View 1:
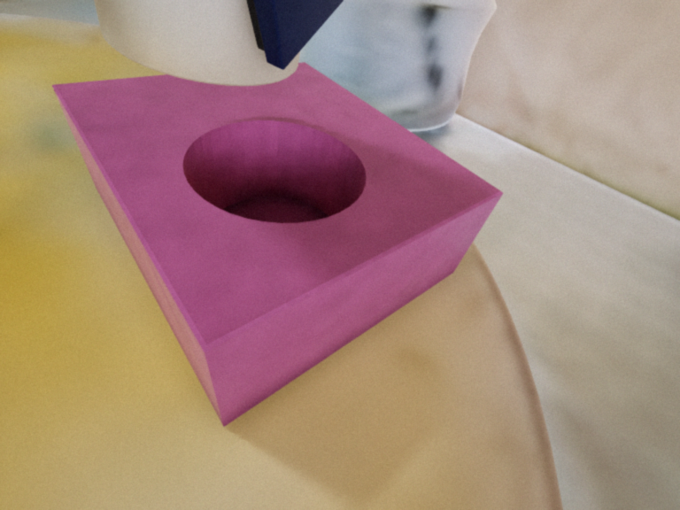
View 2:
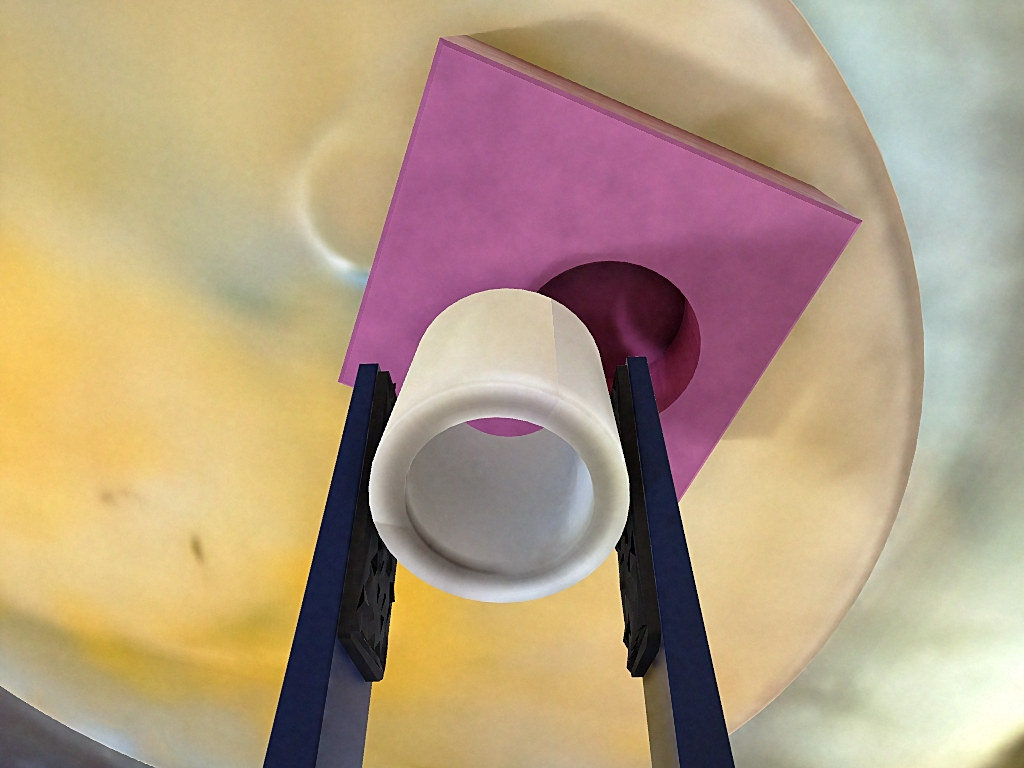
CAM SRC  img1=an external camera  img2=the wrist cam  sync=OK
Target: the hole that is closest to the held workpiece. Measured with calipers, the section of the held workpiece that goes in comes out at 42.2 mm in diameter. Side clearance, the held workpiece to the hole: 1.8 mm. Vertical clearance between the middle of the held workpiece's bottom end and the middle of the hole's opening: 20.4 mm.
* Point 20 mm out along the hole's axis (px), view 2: (609, 388)
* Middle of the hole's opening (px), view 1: (279, 163)
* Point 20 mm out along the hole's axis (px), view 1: (282, 82)
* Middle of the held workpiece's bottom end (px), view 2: (507, 377)
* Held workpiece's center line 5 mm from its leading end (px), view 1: (208, 22)
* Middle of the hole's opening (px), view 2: (606, 350)
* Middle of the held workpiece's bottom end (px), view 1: (208, 46)
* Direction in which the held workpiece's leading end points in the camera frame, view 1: [-0.24, 0.67, 0.70]
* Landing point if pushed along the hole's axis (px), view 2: (515, 340)
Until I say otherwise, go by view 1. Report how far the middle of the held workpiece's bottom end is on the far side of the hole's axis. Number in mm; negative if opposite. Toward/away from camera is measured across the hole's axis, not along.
16.3
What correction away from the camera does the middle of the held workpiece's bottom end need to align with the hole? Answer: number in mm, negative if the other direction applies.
-16.3
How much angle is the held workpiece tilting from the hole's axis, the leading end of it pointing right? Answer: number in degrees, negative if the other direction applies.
-4
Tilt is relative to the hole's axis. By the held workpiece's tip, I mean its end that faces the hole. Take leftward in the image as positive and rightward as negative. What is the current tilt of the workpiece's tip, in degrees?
4°
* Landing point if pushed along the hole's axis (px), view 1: (217, 128)
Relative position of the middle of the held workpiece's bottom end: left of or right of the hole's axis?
Left
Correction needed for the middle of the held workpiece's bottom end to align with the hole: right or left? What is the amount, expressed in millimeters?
Right, 15.9 mm
